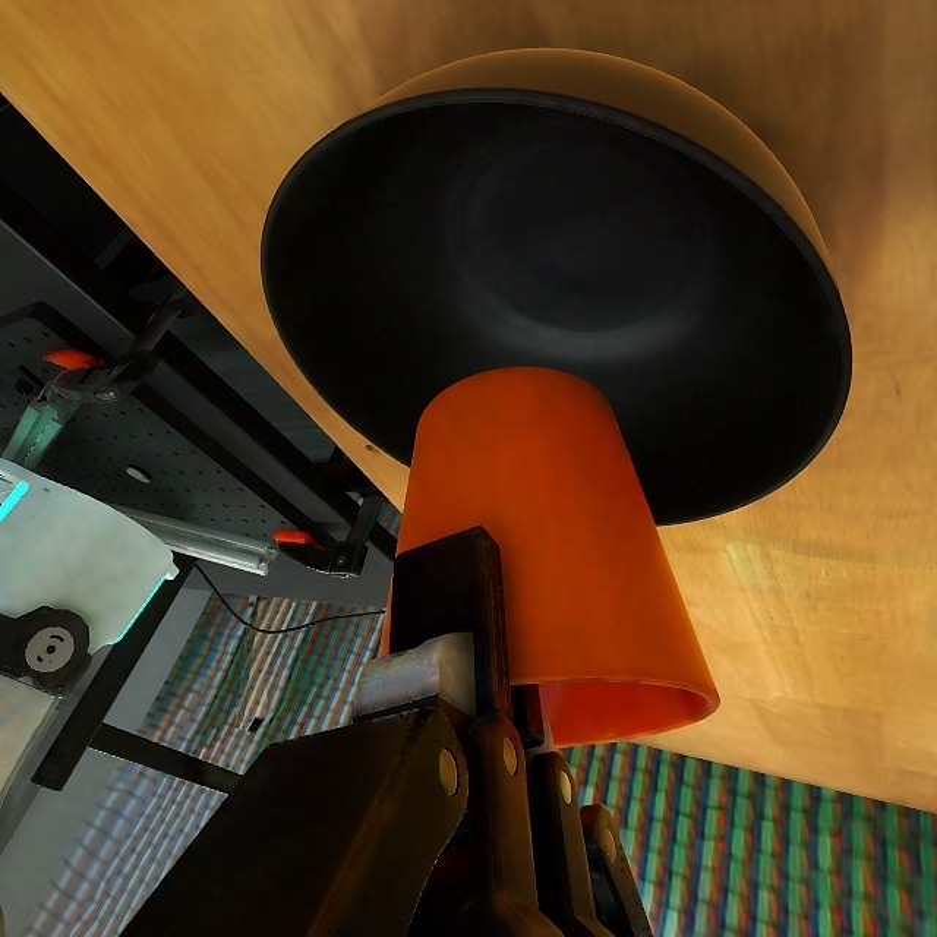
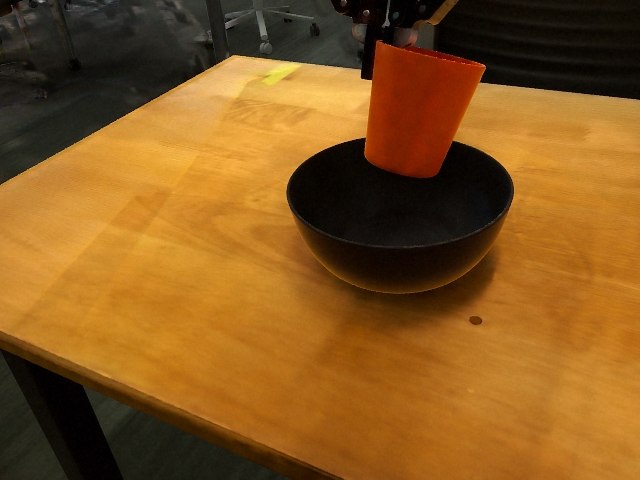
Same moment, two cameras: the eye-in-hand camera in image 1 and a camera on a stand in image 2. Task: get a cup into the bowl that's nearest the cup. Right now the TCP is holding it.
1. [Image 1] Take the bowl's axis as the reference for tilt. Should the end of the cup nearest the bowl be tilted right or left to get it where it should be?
right
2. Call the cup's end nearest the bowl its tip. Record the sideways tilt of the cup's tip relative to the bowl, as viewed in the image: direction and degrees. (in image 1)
Left, 20.0°
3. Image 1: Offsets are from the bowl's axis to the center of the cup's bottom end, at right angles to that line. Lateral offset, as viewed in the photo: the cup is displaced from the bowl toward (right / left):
Right
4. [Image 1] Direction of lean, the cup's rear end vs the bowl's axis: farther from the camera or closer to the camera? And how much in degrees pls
Closer, 4.0°
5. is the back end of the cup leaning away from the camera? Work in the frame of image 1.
no
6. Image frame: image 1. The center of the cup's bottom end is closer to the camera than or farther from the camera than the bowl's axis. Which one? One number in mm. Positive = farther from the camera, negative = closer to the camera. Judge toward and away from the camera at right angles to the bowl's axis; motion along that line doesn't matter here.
+1.7
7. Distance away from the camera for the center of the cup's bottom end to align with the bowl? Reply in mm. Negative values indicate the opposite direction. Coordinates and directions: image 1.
-1.7
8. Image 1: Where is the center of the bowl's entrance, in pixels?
(524, 382)
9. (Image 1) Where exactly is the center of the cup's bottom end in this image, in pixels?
(513, 423)
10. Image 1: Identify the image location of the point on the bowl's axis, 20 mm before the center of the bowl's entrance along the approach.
(505, 434)
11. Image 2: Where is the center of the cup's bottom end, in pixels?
(400, 166)
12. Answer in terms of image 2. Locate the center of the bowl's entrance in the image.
(397, 182)
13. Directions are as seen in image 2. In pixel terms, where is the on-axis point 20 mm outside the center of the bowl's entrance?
(397, 159)
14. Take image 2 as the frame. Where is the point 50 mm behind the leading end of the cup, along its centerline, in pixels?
(418, 100)
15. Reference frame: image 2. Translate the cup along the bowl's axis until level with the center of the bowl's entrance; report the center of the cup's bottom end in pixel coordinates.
(400, 182)
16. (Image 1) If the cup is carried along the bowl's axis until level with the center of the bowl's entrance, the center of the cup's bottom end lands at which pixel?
(526, 387)
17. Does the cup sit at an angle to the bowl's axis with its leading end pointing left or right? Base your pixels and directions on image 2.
Left
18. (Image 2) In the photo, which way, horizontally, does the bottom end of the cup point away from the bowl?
Left
